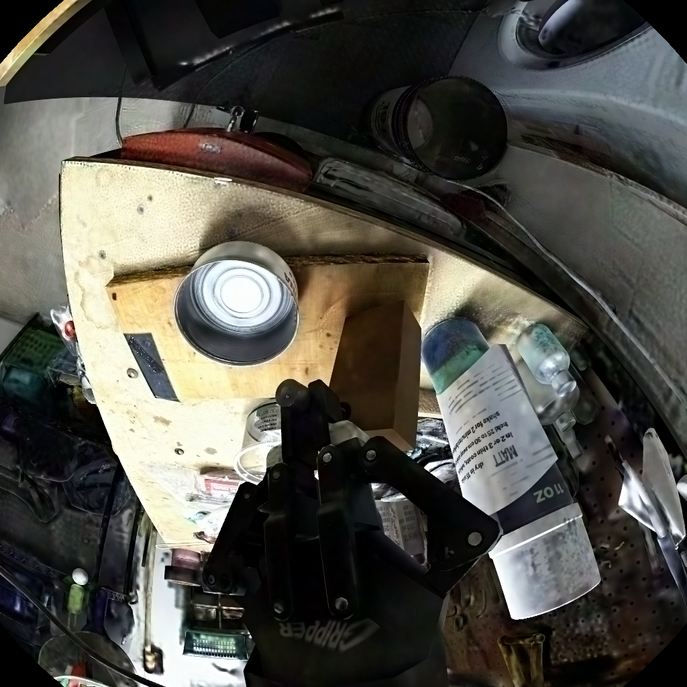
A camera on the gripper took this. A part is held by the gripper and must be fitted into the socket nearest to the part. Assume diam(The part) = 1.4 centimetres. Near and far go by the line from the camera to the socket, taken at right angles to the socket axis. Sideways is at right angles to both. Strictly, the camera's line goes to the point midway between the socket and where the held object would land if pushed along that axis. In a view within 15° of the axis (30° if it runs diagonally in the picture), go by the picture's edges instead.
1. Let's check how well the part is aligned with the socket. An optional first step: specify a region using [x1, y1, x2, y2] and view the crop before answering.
[290, 340, 400, 450]
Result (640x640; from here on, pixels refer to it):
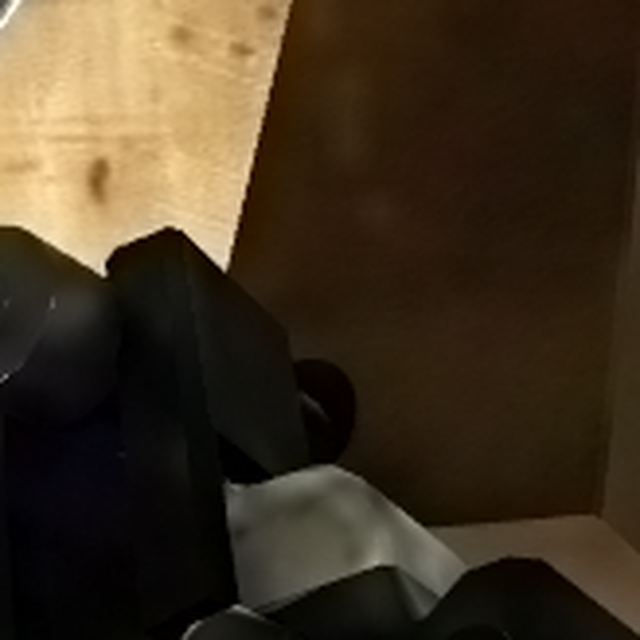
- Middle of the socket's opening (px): x=289, y=427
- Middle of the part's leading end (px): x=276, y=458
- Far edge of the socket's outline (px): x=247, y=393
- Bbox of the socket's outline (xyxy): [225, 359, 356, 497]
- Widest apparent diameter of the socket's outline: 155 px
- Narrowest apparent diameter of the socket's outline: 112 px
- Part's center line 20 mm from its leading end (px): x=172, y=405
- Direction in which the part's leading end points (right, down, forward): [0.46, 0.44, 0.77]
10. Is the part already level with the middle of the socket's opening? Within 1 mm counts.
No
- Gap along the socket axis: 5 mm
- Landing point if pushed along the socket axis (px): x=304, y=480
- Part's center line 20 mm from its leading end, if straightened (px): x=159, y=365
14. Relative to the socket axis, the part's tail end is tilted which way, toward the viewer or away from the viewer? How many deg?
12° toward
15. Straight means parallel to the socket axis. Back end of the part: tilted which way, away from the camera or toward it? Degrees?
Toward the camera, 12°
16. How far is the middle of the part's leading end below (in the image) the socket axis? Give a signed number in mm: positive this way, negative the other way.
+3
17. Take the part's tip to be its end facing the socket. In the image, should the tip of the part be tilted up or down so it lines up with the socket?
down
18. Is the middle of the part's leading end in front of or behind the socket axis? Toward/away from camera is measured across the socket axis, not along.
In front
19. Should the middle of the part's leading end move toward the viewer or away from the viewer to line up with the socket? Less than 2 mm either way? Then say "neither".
Away
